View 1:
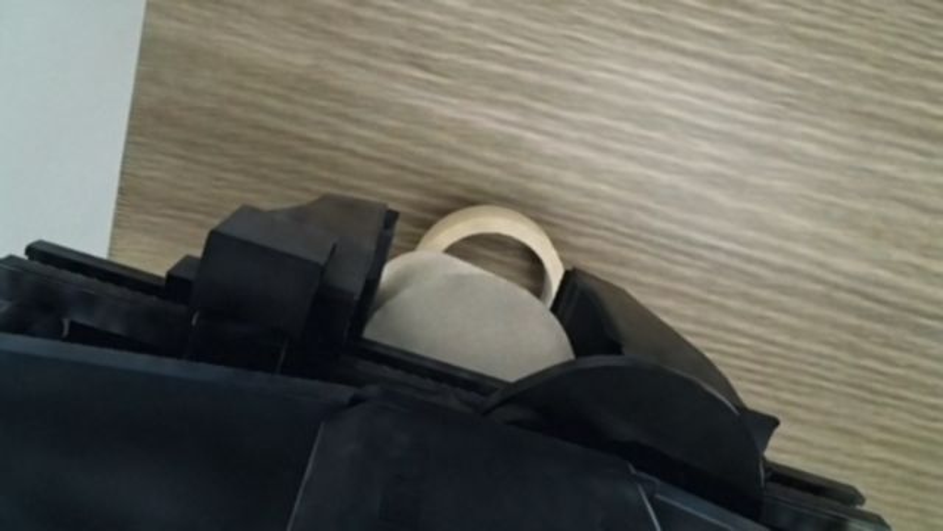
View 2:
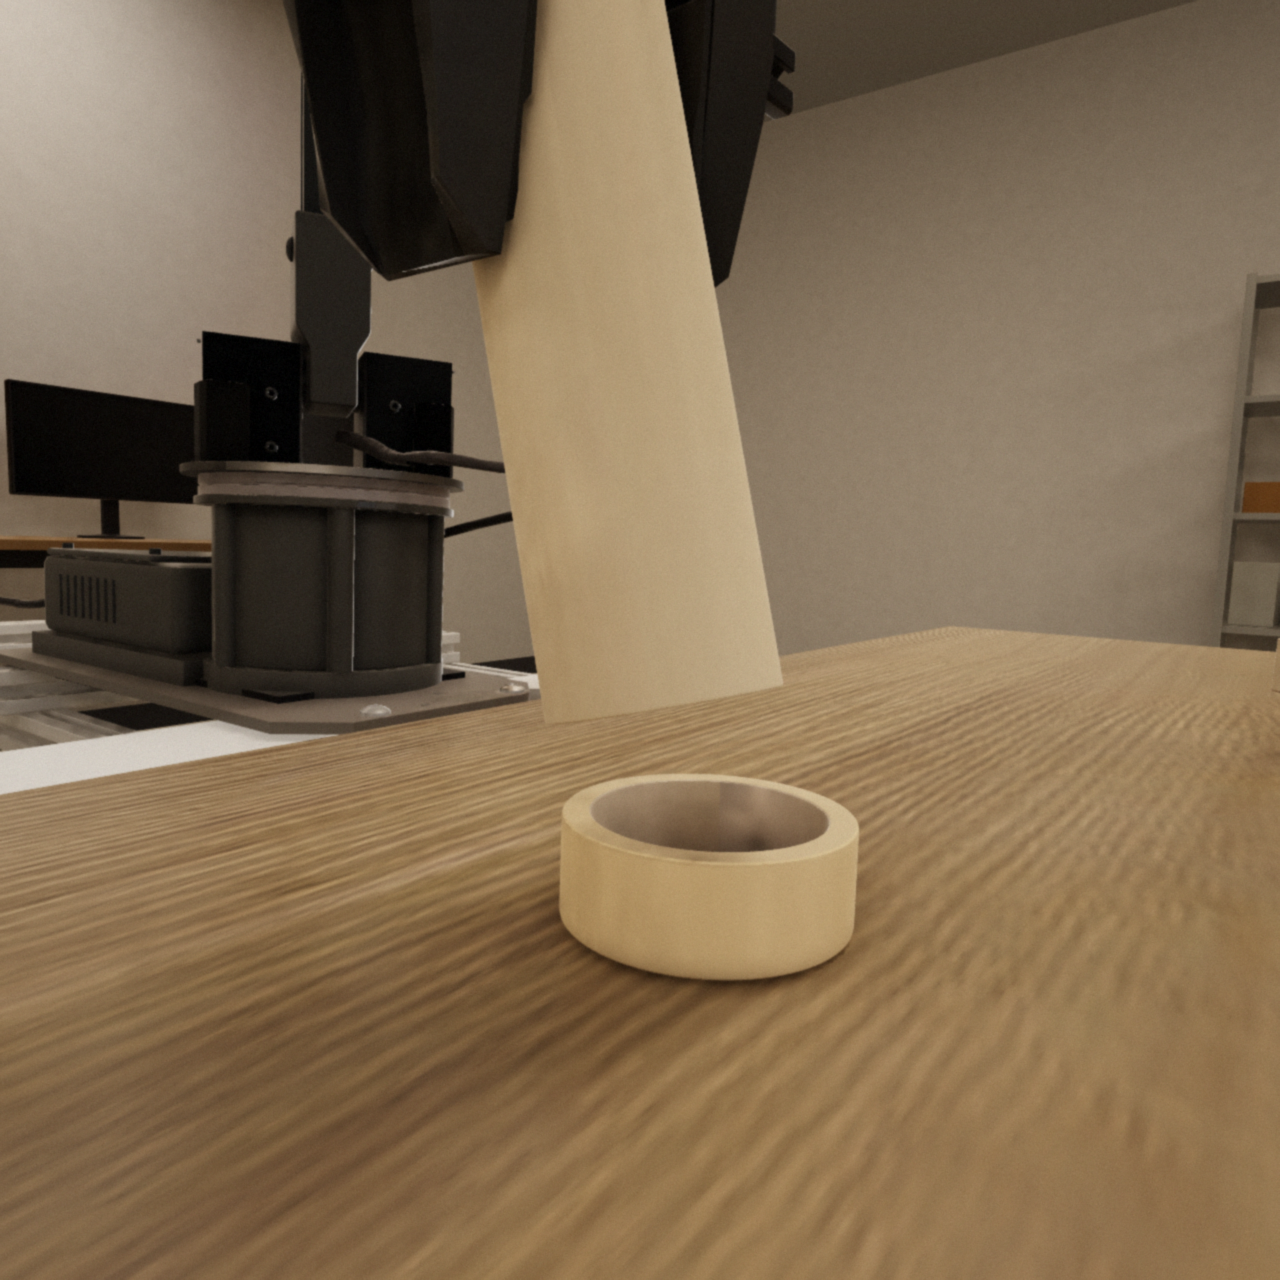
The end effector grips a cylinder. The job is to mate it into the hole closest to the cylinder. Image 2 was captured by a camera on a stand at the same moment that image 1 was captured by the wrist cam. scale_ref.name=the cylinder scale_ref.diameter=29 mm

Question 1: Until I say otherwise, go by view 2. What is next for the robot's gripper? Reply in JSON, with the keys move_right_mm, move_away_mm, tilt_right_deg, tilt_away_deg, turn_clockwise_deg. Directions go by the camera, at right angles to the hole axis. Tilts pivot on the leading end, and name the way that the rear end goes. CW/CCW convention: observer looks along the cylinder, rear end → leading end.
{"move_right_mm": 6.3, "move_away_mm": 14.6, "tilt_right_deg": 12, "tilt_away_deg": -8, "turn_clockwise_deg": 0}
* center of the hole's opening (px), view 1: [488, 295]
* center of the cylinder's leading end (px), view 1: [425, 312]
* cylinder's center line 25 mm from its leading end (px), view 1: [431, 325]
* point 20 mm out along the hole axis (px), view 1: [493, 322]
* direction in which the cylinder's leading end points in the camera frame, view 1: [-0.11, -0.05, 0.99]
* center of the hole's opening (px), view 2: [708, 810]
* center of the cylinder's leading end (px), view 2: [664, 705]
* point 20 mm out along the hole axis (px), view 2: [714, 668]
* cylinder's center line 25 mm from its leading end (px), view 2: [630, 503]
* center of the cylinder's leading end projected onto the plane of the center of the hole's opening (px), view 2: [659, 843]
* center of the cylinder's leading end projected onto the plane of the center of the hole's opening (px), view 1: [426, 289]
